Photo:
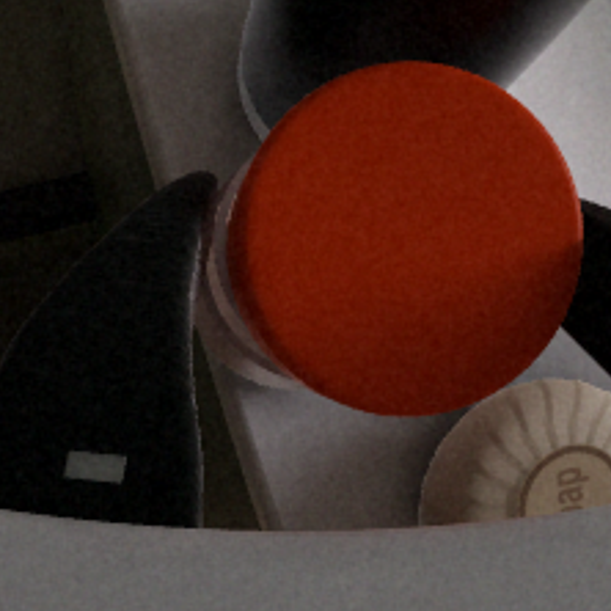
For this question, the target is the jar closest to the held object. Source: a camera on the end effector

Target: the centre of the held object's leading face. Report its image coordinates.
[391, 245]

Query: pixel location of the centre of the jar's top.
[341, 243]

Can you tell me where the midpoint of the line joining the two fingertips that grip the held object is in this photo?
[375, 220]

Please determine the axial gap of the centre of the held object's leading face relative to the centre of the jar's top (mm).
25.4 mm

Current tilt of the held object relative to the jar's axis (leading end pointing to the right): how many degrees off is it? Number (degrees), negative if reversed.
2.5

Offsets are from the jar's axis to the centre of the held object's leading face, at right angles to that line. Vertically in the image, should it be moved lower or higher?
Higher

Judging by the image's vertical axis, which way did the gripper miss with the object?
Down

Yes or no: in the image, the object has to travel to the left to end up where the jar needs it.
Yes

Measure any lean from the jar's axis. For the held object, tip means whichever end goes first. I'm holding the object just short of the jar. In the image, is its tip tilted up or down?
Up
